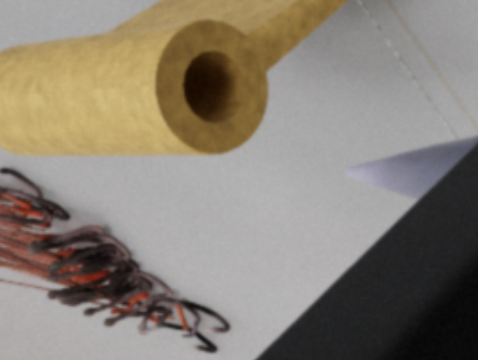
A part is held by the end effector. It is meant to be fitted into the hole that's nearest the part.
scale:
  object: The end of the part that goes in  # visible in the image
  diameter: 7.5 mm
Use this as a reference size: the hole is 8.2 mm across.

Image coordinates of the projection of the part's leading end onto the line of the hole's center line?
(413, 72)
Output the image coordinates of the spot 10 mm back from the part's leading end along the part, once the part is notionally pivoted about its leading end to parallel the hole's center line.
(431, 172)
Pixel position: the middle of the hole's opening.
(214, 87)
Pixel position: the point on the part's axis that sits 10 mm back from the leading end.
(424, 174)
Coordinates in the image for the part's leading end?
(348, 171)
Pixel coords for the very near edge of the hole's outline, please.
(183, 87)
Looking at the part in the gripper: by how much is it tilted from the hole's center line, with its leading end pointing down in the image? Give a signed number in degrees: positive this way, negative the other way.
-0.7
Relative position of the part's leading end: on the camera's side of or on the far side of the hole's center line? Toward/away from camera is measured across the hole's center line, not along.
camera's side
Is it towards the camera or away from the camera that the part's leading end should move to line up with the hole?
away
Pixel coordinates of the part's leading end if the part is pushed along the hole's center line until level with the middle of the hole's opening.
(148, 170)
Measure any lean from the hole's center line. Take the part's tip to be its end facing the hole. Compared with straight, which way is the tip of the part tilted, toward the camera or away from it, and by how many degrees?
Away from the camera, 4.8°
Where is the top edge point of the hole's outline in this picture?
(213, 50)
